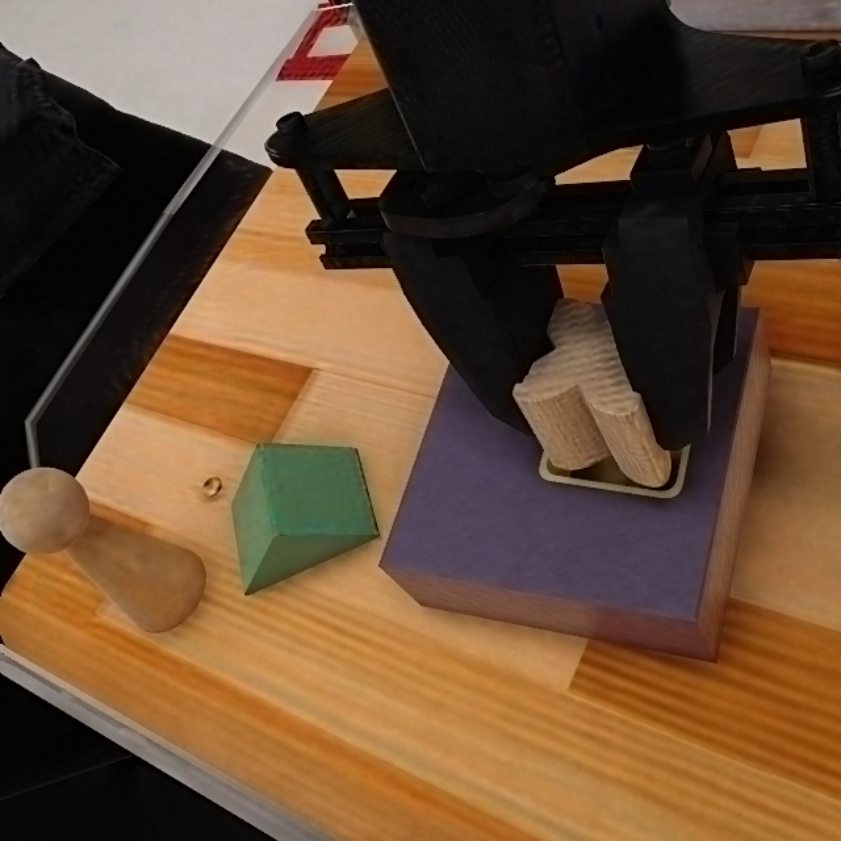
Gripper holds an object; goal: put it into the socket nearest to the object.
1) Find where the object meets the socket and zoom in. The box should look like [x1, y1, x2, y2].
[540, 310, 820, 590]
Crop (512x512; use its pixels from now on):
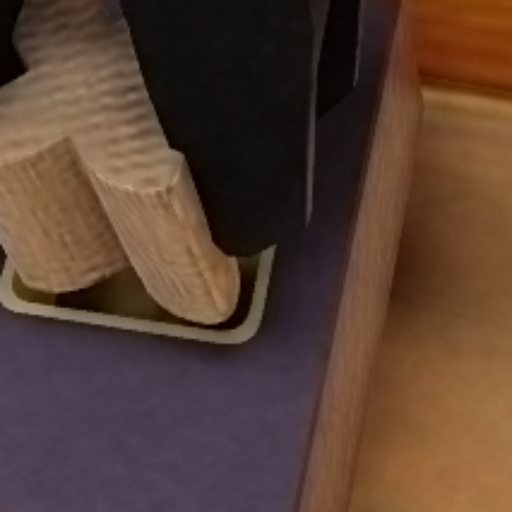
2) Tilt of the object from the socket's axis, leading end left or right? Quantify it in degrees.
0°
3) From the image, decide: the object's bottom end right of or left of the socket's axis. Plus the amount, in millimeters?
0.5 mm right
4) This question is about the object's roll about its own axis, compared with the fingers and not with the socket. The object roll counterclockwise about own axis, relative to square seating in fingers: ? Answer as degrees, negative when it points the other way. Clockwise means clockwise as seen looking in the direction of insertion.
-3
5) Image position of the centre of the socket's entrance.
(148, 209)
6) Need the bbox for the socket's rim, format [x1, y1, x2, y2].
[4, 99, 293, 333]
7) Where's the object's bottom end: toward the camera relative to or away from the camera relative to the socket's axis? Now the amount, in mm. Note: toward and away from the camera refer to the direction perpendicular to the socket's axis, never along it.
5.9 mm toward
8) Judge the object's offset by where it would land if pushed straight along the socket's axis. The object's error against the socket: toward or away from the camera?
Toward
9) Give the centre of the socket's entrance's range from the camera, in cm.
21.6 cm
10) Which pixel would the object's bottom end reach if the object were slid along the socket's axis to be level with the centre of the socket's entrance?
(170, 247)
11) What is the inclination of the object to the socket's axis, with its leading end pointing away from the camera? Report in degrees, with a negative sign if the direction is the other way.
-5
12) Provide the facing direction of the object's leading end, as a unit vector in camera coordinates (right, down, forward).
[0.41, 0.56, 0.72]
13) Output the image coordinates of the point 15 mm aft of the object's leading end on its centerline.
(117, 132)
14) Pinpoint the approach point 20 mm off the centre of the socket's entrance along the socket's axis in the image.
(107, 117)
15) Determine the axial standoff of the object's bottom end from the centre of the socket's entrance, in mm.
8.2
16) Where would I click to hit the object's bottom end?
(154, 212)
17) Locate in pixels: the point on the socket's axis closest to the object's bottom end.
(132, 173)
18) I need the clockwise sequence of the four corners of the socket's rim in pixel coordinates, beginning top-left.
(63, 99), (293, 112), (244, 333), (4, 305)
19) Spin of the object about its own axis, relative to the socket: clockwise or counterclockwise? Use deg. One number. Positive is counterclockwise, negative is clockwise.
-5
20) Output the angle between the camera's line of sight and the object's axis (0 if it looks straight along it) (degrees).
38
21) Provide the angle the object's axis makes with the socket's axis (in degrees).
5
